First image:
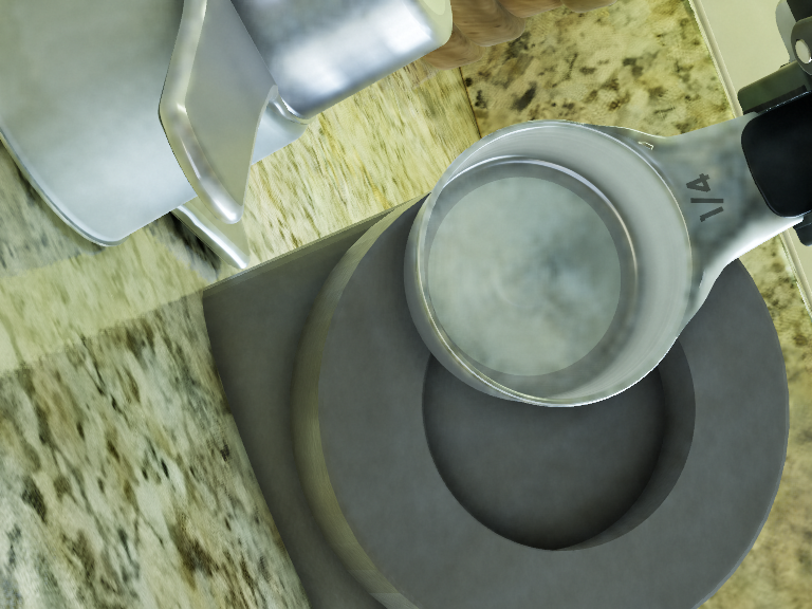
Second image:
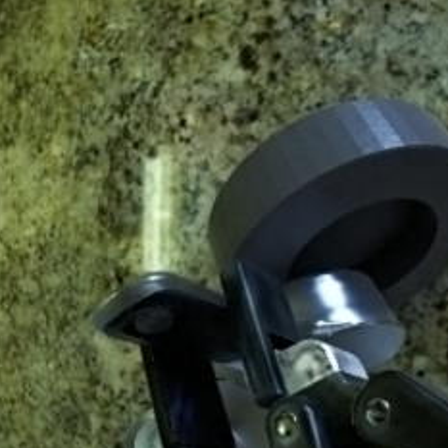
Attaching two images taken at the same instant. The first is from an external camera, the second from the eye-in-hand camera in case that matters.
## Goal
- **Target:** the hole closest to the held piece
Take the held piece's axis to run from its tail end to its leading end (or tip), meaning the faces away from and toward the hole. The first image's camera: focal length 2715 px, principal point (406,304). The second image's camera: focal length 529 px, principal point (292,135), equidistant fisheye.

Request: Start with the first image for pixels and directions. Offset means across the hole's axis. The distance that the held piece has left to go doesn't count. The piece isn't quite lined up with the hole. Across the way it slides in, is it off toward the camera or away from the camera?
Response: toward
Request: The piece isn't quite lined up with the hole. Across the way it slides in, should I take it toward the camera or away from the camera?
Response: away
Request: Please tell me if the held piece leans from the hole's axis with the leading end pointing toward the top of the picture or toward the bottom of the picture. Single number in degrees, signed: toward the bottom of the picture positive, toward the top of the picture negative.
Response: 1.4
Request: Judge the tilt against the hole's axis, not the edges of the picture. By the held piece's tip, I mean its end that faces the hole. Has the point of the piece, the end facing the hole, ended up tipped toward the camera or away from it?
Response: Away from it
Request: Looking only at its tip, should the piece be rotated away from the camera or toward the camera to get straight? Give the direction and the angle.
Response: Toward the camera, 2.8°
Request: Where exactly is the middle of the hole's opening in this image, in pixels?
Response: (560,405)
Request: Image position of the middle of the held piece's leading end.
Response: (524,276)
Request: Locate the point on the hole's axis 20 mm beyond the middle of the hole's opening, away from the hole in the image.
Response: (592,399)
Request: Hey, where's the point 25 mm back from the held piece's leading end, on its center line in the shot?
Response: (556,262)
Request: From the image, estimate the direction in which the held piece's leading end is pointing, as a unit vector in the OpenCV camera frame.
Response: [-0.23, 0.11, 0.97]
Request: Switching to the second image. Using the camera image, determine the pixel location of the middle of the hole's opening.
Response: (365,258)
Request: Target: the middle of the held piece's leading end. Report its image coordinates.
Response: (306,308)
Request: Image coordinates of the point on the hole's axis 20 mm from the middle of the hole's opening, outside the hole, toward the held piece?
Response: (388,300)
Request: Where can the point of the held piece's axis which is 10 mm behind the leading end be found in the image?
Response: (315,330)
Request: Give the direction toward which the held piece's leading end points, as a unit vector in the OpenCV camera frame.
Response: [-0.33, -0.65, 0.68]
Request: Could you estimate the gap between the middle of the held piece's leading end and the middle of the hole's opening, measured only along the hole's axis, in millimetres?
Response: 5 mm
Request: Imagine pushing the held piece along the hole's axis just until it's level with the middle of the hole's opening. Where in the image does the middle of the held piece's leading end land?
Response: (302,298)
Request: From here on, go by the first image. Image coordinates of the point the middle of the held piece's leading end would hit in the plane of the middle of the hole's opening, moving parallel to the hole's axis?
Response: (517,278)
